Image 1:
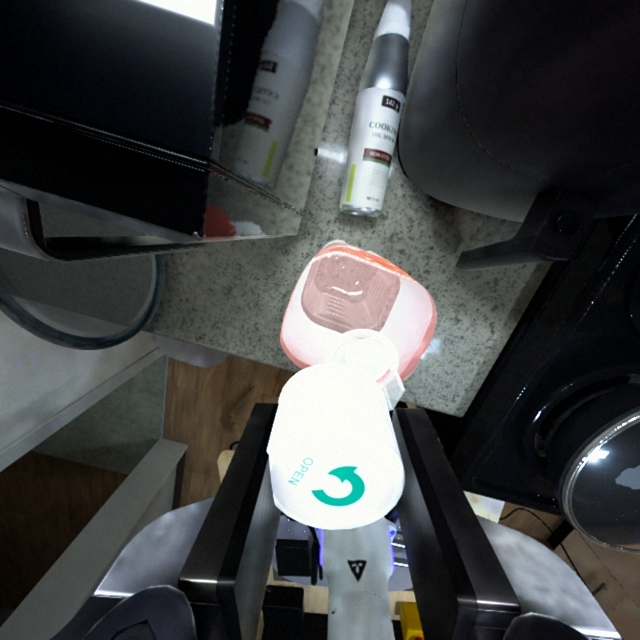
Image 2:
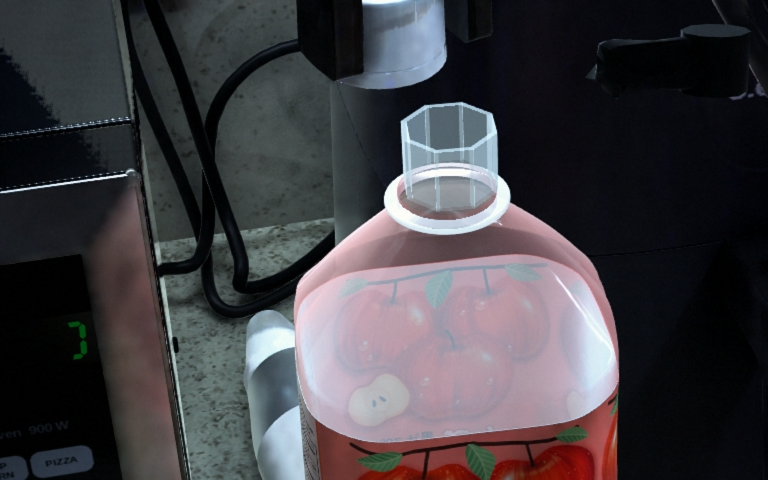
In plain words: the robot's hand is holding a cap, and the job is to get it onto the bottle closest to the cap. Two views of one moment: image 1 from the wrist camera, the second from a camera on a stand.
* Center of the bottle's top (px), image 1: (370, 389)
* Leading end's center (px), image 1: (332, 409)
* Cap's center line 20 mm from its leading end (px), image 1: (330, 471)
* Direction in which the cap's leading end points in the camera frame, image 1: [0.06, -0.33, 0.94]
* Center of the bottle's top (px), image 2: (449, 127)
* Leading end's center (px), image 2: (384, 58)
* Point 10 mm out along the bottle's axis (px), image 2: (448, 92)
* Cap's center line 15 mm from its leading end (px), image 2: (381, 4)
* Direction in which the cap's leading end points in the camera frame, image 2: [0.04, 0.82, 0.57]
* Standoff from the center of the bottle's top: 20.4 mm
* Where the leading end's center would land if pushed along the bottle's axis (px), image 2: (387, 129)
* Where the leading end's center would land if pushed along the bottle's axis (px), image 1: (333, 372)

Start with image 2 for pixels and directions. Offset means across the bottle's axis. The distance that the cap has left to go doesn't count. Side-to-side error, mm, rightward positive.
-15.5 mm

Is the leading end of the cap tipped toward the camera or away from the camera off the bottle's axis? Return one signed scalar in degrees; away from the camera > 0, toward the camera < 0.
0
